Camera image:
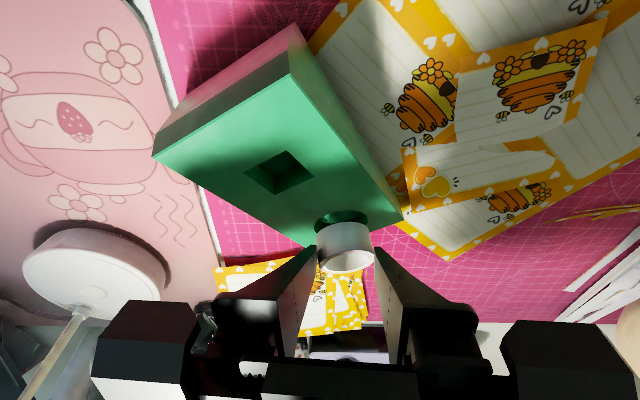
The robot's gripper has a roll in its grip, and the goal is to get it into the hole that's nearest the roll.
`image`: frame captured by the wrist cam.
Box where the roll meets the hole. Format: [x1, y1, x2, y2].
[290, 190, 390, 290]
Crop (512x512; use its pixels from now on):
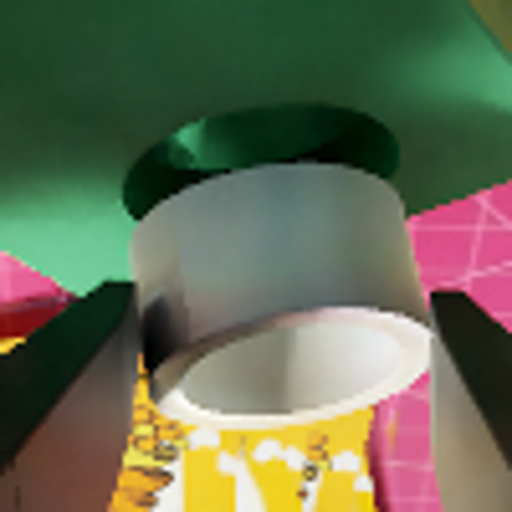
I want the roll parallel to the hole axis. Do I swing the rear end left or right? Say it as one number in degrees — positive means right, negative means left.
0
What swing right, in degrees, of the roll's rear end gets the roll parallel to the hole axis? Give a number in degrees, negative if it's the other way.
0
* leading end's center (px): (265, 233)
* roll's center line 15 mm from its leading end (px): (286, 344)
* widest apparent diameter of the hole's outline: 281 px
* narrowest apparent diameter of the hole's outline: 132 px
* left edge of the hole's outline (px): (122, 203)
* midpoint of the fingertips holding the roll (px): (300, 306)
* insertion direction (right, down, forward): [-0.13, -0.83, 0.54]
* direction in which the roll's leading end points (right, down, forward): [-0.13, -0.82, 0.55]
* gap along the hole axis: 0.006 m
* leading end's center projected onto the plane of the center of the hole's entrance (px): (258, 191)
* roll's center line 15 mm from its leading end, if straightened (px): (286, 344)
